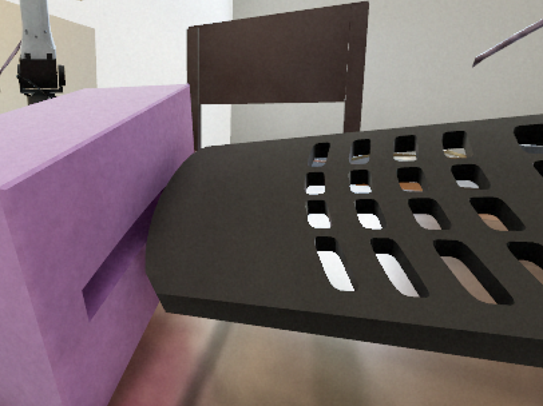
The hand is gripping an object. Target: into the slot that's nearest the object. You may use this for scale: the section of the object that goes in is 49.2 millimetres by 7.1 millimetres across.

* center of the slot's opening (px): [143, 228]
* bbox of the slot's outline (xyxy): [81, 176, 178, 313]
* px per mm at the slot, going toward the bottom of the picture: 4.1
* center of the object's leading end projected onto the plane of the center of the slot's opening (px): [151, 209]
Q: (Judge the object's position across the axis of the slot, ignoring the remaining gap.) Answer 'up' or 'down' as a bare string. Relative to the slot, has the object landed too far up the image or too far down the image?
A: up
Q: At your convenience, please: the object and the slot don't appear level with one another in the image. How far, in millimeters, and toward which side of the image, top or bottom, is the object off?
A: Toward the top, 5.0 mm
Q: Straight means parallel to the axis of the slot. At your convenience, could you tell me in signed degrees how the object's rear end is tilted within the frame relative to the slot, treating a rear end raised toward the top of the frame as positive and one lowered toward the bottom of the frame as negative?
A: +7°
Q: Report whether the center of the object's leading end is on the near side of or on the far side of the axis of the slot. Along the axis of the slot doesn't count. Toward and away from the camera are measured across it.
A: far side
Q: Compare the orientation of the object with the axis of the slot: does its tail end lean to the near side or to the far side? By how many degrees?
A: 4 degrees to the near side
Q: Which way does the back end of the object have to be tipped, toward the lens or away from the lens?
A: Away from the lens
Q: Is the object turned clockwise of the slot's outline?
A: No.
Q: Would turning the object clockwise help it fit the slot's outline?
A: Yes.
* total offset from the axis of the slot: 5.9 mm
